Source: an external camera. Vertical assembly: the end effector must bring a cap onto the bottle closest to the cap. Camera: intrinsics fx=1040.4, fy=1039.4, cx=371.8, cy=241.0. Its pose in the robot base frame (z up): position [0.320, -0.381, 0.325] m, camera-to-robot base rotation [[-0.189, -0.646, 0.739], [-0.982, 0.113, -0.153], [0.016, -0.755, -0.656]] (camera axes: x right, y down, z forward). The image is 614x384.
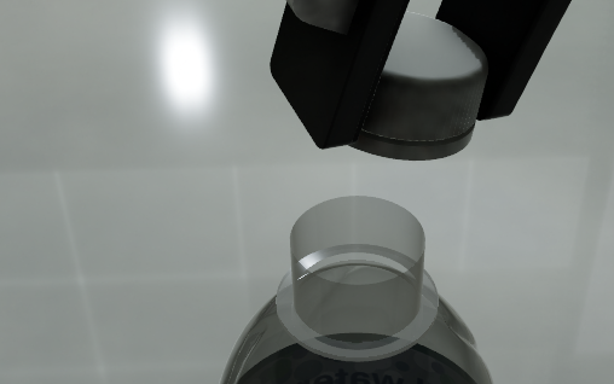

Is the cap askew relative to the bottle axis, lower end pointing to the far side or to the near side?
Near side
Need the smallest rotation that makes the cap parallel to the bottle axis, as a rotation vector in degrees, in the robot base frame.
[-11, -4, 0]
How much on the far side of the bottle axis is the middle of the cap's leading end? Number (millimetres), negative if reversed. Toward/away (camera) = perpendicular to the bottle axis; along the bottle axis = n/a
9.9
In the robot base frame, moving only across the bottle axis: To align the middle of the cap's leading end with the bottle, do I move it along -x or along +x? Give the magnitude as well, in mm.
-x, 8.6 mm
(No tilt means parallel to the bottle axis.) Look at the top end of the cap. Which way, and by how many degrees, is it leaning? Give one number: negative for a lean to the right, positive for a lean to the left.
-9.6°
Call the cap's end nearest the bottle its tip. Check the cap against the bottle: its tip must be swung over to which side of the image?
Right
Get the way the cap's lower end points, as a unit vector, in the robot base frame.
[-0.06, 0.18, -0.98]
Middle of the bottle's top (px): [357, 295]
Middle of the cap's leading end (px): [390, 116]
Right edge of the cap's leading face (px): [472, 130]
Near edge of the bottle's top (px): [355, 355]
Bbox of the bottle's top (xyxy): [276, 242, 438, 355]
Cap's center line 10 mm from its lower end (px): [401, 66]
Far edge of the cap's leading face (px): [389, 78]
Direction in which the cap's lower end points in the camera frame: [-0.18, 0.80, 0.57]
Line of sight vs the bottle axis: 46.0°
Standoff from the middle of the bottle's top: 35.8 mm
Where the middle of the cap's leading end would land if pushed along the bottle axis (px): [385, 262]
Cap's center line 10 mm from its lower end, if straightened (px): [392, 68]
